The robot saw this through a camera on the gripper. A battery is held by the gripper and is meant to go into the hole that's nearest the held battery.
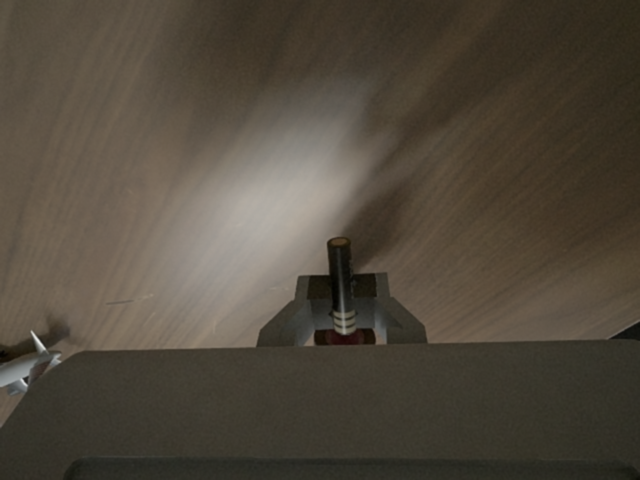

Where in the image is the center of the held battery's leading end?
(345, 330)
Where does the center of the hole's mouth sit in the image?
(344, 336)
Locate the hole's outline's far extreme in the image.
(345, 324)
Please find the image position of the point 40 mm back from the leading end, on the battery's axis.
(339, 251)
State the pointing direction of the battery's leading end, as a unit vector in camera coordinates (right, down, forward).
[0.09, 0.90, 0.42]
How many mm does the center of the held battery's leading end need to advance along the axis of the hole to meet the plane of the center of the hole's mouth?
7.9 mm
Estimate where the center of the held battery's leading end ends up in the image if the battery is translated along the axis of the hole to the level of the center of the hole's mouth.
(345, 342)
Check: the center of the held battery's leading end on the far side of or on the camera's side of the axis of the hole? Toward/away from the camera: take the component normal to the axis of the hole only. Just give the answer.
Camera's side
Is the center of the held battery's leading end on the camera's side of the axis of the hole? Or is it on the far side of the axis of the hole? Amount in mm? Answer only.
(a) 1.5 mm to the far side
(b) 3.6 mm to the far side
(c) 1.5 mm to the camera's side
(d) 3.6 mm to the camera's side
d
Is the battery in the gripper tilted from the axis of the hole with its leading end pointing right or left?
Right
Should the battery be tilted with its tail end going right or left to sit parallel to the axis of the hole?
Right
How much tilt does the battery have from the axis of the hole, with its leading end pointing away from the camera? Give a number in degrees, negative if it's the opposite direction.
-9.5
